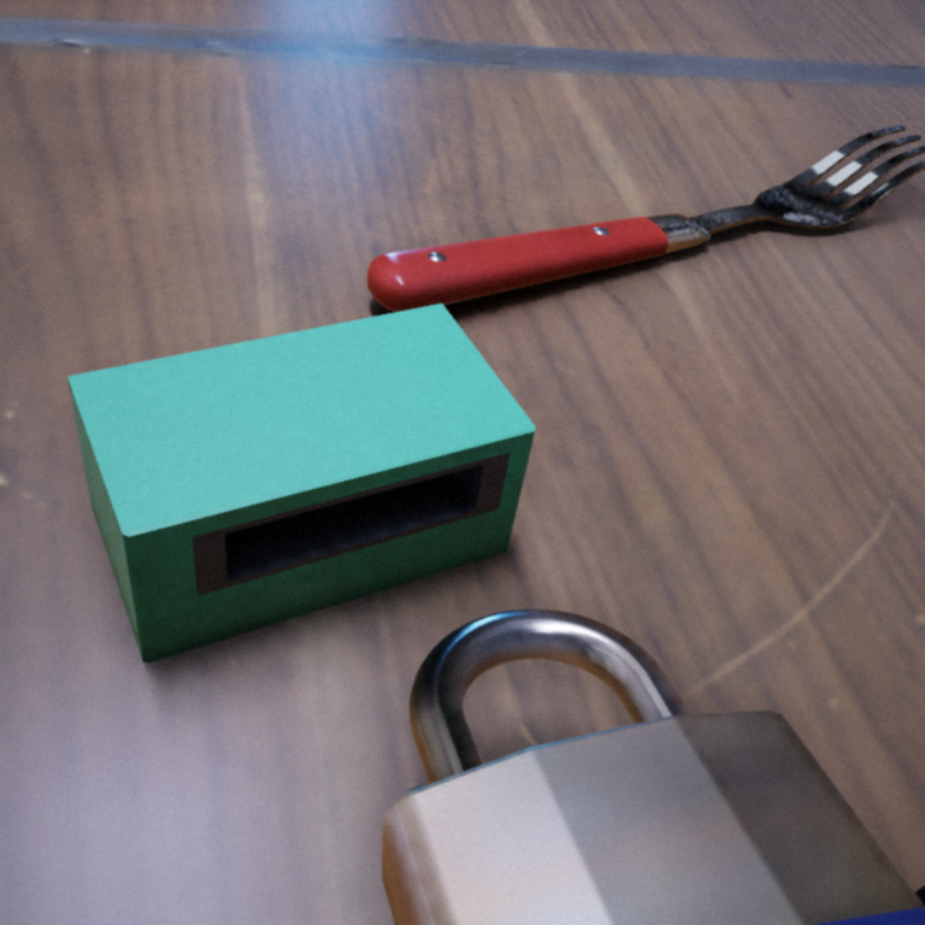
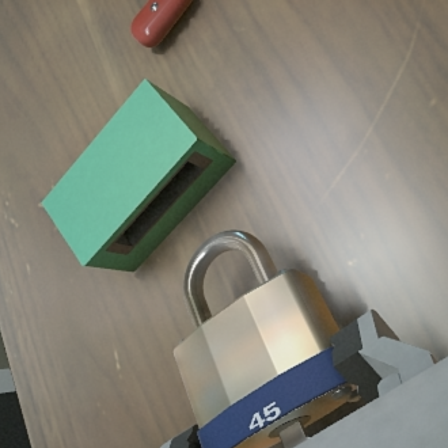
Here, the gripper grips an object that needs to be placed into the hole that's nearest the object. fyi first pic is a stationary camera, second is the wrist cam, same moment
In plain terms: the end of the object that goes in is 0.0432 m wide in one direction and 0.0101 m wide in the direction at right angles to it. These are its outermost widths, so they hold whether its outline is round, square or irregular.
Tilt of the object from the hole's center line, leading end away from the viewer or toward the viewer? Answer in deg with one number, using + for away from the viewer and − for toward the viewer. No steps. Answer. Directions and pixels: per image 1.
14
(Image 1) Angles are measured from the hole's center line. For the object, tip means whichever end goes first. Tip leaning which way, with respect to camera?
Away from the camera.
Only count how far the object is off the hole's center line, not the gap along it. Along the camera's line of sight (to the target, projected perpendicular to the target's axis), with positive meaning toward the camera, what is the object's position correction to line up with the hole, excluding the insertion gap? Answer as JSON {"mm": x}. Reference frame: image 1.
{"mm": -1.7}
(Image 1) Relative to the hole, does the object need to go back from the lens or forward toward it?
Back from the lens, 1.7 mm.
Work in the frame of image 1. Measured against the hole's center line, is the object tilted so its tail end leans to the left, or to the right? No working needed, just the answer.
left
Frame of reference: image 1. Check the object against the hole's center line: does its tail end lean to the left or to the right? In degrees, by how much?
4° left
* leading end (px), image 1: [500, 619]
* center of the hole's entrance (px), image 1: [359, 521]
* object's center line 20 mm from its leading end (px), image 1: [550, 720]
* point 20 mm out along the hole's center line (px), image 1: [409, 613]
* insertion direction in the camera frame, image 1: [-0.44, -0.66, 0.60]
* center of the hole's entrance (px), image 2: [159, 205]
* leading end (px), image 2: [209, 240]
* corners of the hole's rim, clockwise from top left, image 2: [187, 161], [203, 168], [132, 246], [114, 243]
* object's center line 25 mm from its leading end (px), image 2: [233, 296]
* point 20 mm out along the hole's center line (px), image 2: [186, 241]
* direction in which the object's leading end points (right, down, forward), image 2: [-0.38, -0.78, 0.50]
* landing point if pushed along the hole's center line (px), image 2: [165, 185]
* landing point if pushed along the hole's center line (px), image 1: [415, 481]
